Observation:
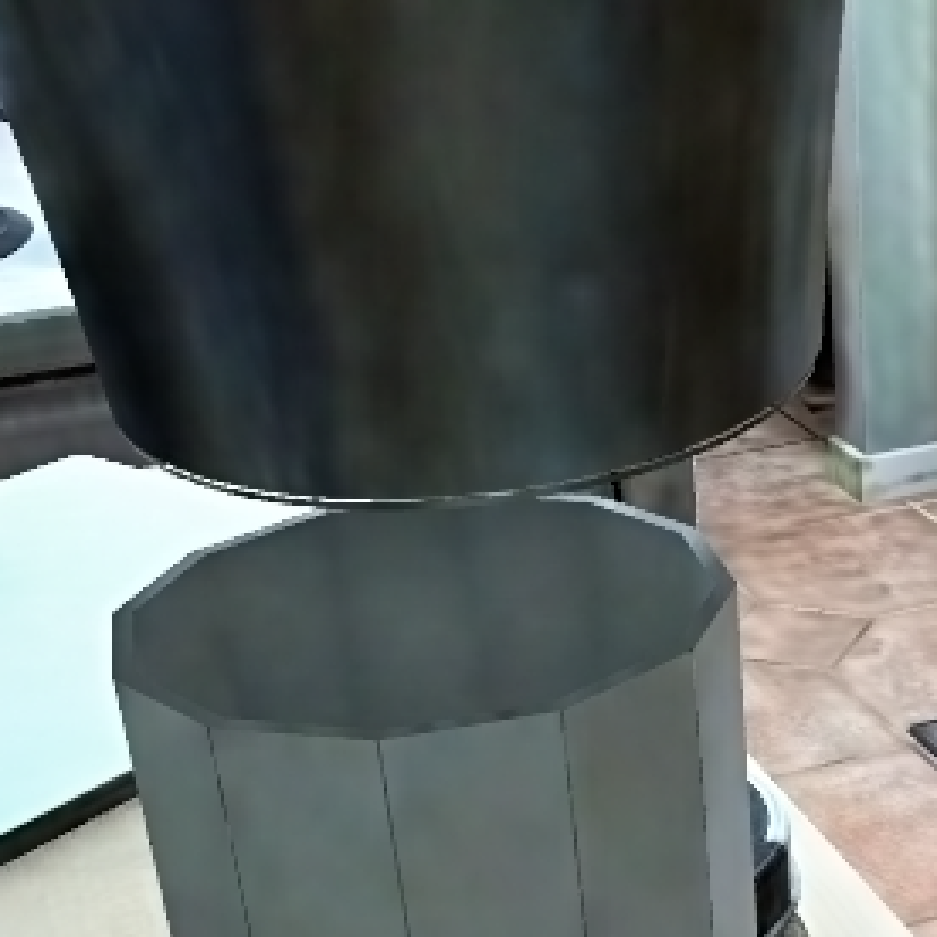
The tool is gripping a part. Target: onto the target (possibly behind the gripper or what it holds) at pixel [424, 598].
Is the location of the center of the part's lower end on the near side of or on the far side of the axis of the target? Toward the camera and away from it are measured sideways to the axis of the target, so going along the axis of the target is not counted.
Far side
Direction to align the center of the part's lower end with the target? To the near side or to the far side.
Near side
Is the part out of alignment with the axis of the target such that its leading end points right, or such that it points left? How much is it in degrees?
1° right
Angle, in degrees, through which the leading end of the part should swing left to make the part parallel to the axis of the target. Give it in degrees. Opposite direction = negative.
1
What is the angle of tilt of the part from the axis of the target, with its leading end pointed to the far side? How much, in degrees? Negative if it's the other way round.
4
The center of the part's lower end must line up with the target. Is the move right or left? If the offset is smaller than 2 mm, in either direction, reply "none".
Left
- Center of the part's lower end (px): (473, 361)
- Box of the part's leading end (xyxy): [114, 247, 821, 513]
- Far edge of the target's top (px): (415, 493)
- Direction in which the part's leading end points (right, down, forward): [0.04, 0.83, 0.56]
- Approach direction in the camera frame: [0.04, 0.87, 0.49]
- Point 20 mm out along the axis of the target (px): (384, 311)
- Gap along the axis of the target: 14.1 mm
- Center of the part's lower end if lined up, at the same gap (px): (397, 400)
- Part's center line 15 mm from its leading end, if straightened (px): (446, 137)
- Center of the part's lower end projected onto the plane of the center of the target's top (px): (496, 551)
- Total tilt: 4°
